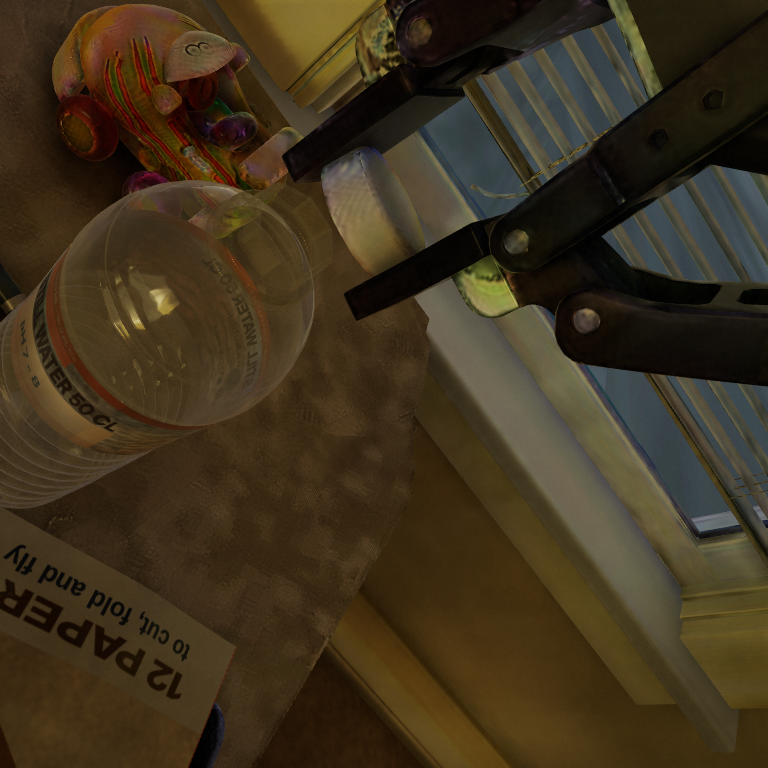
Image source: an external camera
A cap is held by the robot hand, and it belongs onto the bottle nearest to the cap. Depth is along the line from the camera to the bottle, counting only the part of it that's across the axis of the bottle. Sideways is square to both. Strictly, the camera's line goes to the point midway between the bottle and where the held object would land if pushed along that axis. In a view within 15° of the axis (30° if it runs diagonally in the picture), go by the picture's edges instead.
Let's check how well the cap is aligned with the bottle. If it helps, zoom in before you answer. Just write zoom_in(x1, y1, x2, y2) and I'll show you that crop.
zoom_in(230, 100, 470, 340)
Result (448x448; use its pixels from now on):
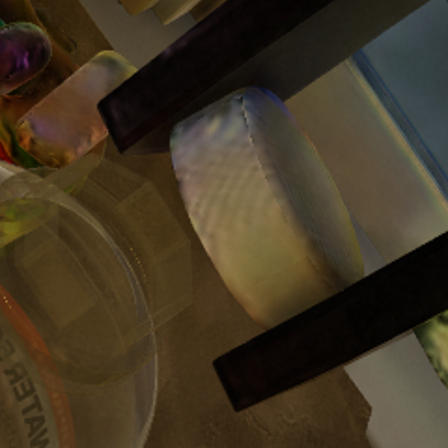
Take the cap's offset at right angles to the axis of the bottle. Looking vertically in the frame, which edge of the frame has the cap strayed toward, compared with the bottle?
The bottom edge
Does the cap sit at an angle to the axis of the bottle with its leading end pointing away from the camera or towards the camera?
Towards
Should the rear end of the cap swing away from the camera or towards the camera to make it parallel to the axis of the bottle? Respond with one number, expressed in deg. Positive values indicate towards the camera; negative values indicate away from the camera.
20
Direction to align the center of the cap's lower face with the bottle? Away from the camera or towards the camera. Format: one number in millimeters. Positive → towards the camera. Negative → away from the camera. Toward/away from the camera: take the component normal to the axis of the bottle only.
4
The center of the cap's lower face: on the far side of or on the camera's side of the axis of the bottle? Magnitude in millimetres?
4 mm to the far side
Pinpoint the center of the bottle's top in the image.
(123,240)
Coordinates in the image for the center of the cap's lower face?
(235,231)
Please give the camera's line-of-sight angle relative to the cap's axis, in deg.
74
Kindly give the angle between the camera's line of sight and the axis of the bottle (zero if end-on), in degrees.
49
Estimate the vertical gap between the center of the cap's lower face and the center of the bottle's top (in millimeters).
12
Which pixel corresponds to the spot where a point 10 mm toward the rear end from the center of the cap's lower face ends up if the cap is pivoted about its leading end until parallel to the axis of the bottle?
(292,193)
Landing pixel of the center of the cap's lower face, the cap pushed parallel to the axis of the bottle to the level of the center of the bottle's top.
(172,273)
